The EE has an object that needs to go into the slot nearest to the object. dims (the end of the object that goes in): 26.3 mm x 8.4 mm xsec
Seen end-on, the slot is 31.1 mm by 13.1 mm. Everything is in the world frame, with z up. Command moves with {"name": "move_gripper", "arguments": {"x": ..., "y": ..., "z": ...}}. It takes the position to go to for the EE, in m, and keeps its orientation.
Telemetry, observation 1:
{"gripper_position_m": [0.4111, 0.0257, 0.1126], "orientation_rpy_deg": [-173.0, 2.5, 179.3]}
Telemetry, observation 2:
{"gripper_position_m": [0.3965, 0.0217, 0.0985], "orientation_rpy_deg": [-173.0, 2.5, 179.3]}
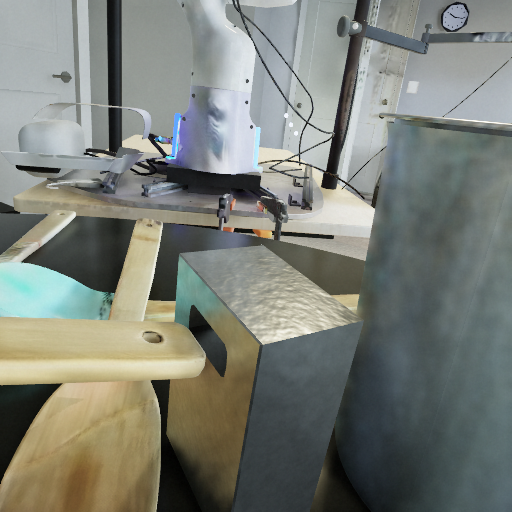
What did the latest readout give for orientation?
[-173.0, 2.5, 179.3]

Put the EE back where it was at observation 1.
{"name": "move_gripper", "arguments": {"x": 0.4111, "y": 0.0257, "z": 0.1126}}
